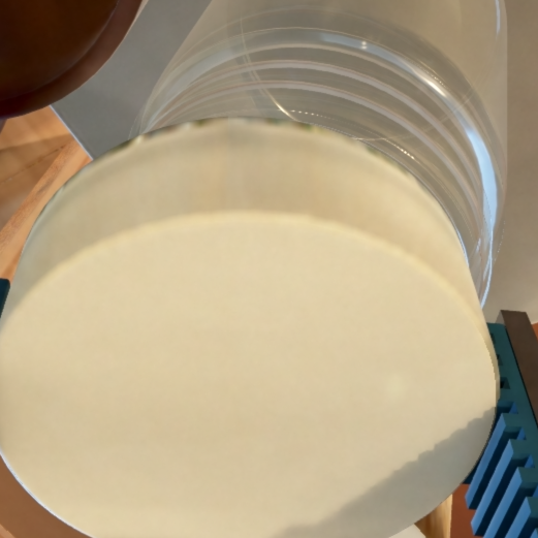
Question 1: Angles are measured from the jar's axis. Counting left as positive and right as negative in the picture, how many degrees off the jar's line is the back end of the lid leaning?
-13°
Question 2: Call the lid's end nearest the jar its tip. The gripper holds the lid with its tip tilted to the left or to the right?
The tip is tilted to the left.
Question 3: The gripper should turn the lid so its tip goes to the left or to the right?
So the tip goes to the right.
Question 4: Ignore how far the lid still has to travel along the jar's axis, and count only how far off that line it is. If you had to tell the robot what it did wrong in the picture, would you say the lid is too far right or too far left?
I'd say it's too far left.
